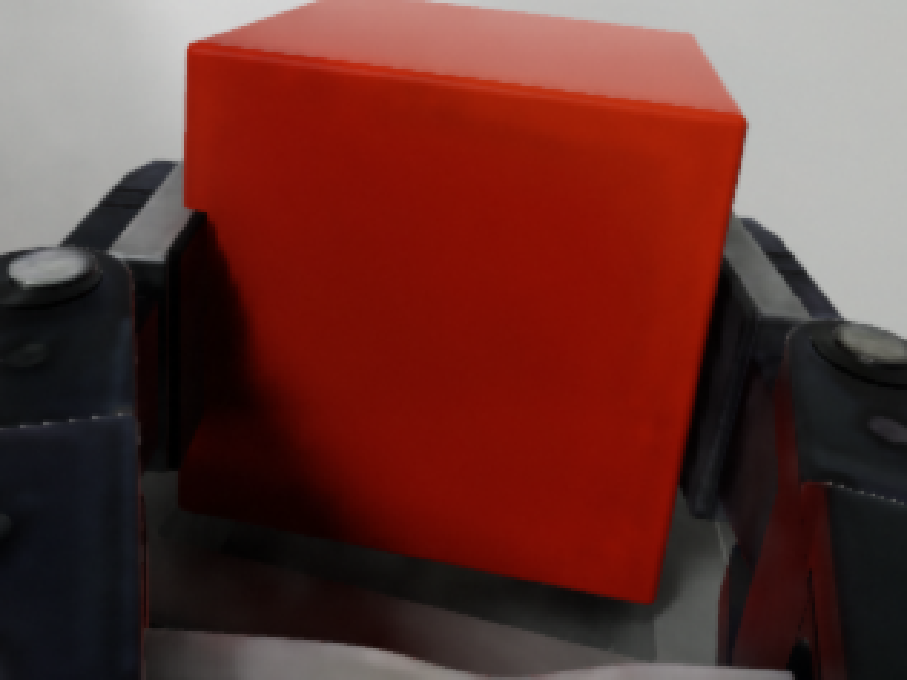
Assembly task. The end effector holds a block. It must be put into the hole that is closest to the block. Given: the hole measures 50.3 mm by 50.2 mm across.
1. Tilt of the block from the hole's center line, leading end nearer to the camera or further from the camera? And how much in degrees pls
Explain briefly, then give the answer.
If it were straight, the block would be seen about 62° from end-on
It's seen about 56° from end-on
Its rear end leans 62 - 56 = 6° nearer to the camera, so its leading end points further from the camera
Answer: 6 degrees further
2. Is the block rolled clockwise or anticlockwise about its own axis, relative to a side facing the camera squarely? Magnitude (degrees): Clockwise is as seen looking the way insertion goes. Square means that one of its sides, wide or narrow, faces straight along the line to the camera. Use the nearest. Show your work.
Across its leading end, its midline runs from (262, 388) to (646, 458)
Square to the camera, that would run from (255, 399) to (644, 445)
So it's rolled about 6° clockwise
Answer: 6 degrees clockwise
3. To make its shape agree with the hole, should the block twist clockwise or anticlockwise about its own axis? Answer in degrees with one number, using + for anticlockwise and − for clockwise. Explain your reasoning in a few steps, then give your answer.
Across its leading end, its midline runs from (262, 388) to (646, 458)
Matched to the hole, that would run from (261, 389) to (646, 456)
So it's rolled about 1° clockwise
Answer: 1
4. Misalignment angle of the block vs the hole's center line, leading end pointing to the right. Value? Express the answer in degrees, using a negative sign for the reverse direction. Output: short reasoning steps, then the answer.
Leading end at (449, 422)
30 mm back along its center line: (474, 198)
If it were straight, that would be at (492, 194)
The difference has a component of 17.5 px to the left
At about 8.44 px/mm, that's 17.5 / 8.44 = 2.1 mm
Its rear end leans asin(2.1 / 30) = 4° that way, so its leading end points to the right
Answer: 4
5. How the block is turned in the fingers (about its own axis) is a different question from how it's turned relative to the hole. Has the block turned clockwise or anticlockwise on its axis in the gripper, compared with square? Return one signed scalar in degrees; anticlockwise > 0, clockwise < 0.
-10
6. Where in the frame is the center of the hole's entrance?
(439, 462)
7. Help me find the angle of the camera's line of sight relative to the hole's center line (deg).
59
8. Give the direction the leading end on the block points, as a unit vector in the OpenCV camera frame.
[-0.10, 0.96, 0.26]
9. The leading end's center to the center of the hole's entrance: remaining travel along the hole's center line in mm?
4.3 mm
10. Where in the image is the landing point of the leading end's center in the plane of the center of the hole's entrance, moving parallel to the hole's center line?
(443, 453)
